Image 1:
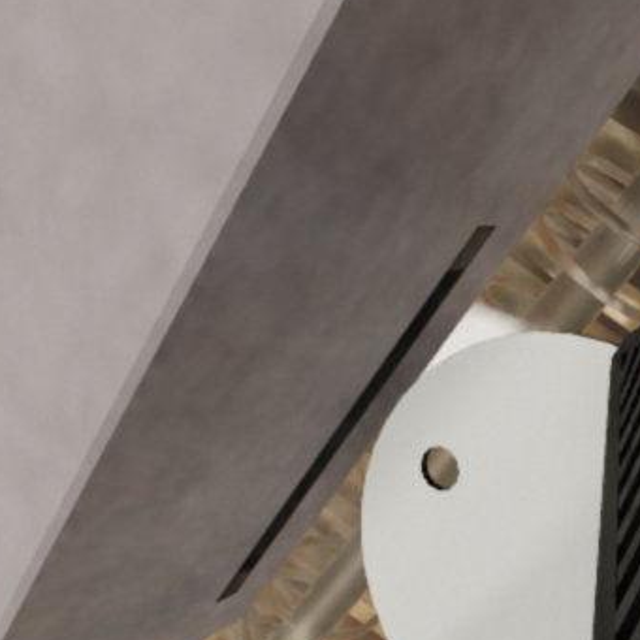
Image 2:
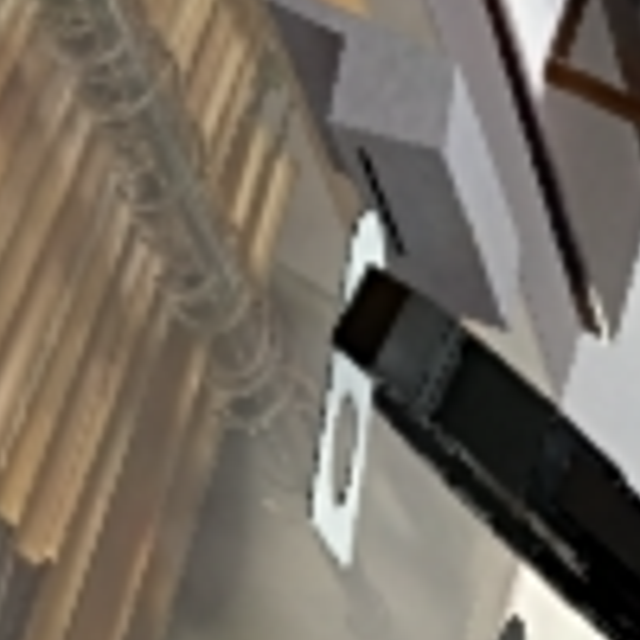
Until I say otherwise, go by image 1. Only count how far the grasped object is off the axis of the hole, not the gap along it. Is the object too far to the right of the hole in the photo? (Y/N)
Y
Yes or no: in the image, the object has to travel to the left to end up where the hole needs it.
Yes
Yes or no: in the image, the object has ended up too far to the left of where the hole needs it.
No
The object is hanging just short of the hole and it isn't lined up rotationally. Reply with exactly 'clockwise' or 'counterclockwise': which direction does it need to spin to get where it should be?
counterclockwise
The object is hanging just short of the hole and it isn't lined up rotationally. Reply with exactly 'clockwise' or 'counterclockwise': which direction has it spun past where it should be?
clockwise
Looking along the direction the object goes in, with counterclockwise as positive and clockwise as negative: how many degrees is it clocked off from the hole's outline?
-2°
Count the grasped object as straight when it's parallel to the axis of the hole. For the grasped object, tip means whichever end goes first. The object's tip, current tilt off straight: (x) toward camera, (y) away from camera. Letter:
y
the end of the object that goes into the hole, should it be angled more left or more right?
right
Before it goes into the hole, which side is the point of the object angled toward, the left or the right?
It's angled toward the left.
